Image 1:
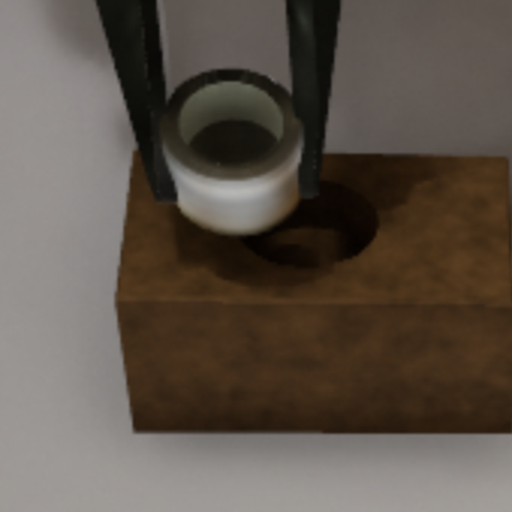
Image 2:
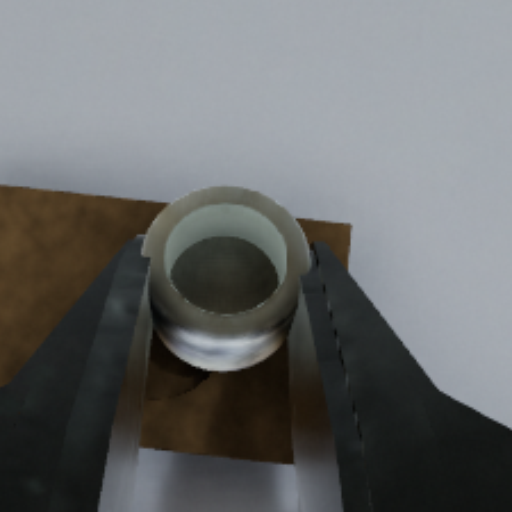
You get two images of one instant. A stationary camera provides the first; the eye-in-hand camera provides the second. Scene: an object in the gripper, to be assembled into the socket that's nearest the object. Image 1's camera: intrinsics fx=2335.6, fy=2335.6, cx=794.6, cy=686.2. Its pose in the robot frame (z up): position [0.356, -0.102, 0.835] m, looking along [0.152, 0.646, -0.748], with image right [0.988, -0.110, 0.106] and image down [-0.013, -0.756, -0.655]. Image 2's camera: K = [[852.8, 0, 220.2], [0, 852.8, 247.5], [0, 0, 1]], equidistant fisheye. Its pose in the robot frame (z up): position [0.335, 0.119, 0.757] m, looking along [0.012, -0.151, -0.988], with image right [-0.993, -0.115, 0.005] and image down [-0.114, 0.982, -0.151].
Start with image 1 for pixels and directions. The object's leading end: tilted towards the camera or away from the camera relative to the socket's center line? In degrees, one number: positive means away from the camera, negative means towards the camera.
17

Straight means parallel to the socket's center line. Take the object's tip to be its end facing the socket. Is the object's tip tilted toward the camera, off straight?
No.

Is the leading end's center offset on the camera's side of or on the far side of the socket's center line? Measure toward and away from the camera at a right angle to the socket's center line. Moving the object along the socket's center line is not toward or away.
Camera's side

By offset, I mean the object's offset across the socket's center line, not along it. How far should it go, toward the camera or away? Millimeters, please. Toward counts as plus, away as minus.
-1.7 mm

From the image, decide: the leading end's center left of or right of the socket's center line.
Left

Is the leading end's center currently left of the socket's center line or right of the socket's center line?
Left

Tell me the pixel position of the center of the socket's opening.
(307, 222)

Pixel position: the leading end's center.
(238, 188)

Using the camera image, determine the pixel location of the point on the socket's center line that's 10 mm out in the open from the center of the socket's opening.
(302, 149)

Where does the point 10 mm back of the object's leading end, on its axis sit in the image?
(232, 132)

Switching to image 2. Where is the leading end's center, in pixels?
(222, 307)

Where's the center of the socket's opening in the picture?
(154, 324)

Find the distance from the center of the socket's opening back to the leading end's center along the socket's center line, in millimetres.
6.2 mm

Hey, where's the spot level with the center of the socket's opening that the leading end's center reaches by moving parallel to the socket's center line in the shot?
(221, 311)

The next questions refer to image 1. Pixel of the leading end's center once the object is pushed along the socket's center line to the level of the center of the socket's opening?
(242, 233)
